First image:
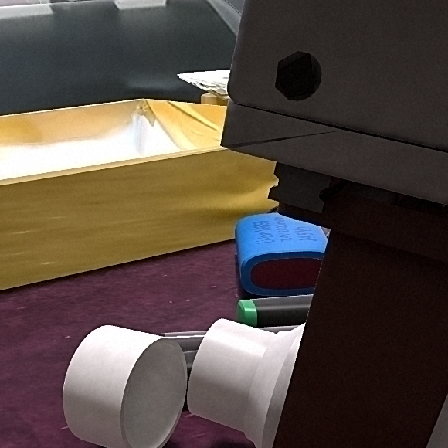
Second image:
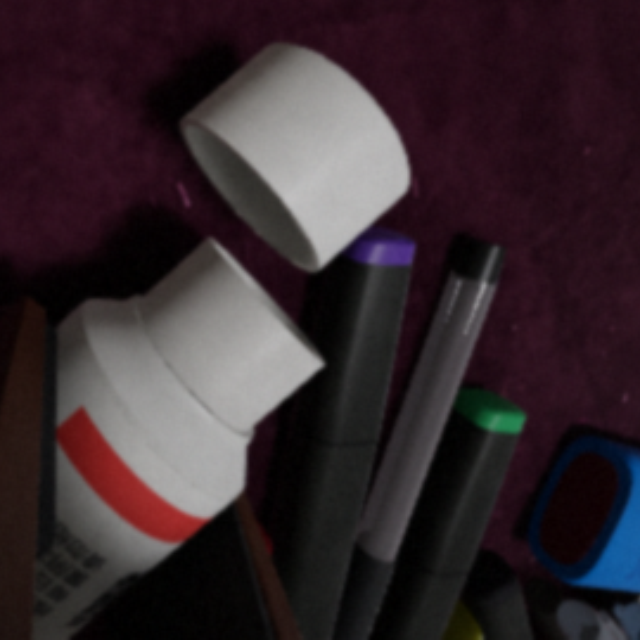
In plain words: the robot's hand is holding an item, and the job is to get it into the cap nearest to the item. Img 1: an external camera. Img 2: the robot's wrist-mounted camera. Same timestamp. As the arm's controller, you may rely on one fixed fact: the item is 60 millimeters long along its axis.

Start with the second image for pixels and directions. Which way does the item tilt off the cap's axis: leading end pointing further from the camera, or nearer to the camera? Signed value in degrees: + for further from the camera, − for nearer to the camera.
-10
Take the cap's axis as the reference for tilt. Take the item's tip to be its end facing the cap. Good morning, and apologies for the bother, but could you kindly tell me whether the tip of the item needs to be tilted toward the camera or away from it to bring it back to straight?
Away
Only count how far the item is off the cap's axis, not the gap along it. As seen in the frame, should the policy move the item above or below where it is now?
Above
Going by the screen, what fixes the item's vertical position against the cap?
Bring it higher
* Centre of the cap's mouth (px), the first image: (155, 398)
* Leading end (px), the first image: (208, 366)
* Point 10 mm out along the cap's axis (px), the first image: (191, 408)
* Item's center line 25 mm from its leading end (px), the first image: (308, 398)
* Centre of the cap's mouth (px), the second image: (245, 196)
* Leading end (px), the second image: (265, 297)
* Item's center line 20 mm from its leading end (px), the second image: (168, 384)
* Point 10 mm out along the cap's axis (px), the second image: (196, 239)
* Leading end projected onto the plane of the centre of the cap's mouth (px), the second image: (304, 263)
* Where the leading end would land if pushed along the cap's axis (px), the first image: (181, 360)
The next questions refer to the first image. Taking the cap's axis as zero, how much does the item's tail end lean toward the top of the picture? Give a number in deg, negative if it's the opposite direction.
-4
